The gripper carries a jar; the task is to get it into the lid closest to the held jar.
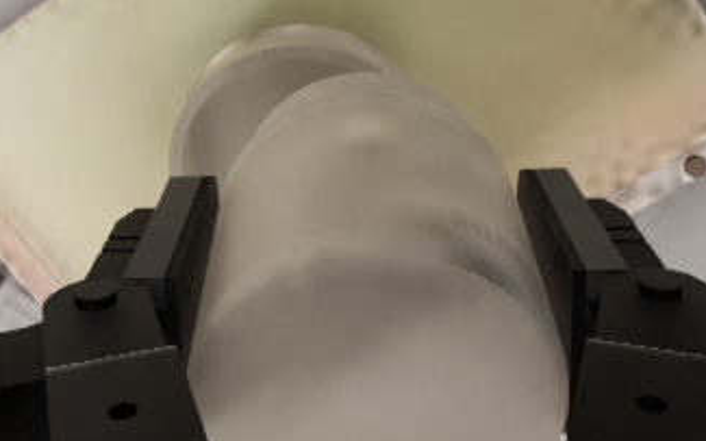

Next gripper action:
Swing the jar's back end 5° toward the camera, pivoting on its leading end. Move the jar 11.3 mm left and 0.6 mm away from the camera. Then push it straight in.
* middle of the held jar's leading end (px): (365, 182)
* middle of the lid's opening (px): (300, 171)
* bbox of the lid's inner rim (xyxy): [181, 58, 420, 275]
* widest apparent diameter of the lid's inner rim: 240 px
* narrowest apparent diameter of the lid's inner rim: 216 px
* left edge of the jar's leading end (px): (243, 181)
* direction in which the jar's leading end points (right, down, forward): [0.02, -0.38, 0.92]
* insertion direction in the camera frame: [0.02, -0.31, 0.95]
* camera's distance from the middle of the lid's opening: 17.9 cm
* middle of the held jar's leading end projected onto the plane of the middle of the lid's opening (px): (364, 168)
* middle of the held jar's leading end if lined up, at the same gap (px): (299, 185)
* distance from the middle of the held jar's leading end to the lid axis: 11.4 mm
